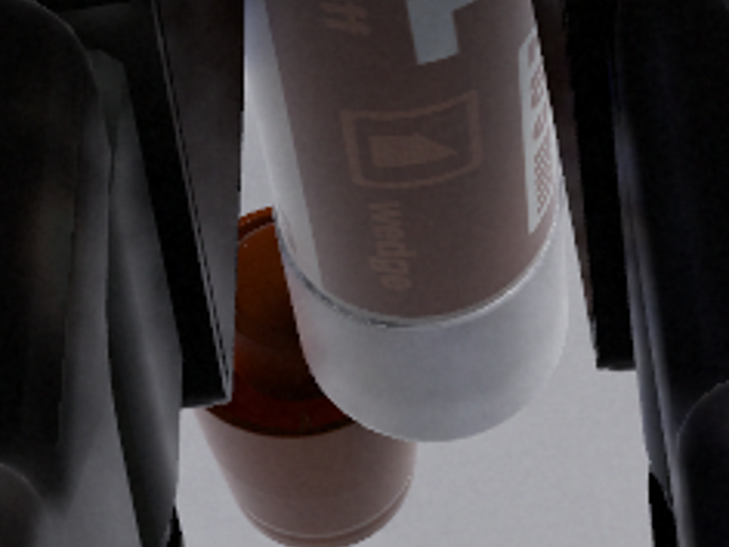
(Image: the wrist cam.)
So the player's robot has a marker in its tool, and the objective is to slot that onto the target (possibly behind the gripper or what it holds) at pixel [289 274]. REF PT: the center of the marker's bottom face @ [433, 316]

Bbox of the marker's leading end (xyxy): [299, 197, 567, 445]
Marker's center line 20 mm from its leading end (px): [413, 166]
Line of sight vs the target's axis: 32 degrees
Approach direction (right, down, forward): [0.08, 0.69, 0.72]
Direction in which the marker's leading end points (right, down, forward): [0.09, 0.64, 0.76]
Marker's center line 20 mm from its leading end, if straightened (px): [417, 147]
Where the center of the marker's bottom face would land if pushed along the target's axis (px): [435, 345]
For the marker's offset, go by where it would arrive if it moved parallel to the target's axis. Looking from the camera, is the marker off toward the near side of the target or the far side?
Near side
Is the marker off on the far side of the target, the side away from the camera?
No
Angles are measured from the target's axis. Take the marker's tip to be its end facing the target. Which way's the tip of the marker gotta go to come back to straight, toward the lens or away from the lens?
Toward
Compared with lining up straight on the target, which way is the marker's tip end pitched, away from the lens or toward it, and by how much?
Away from the lens, 4°
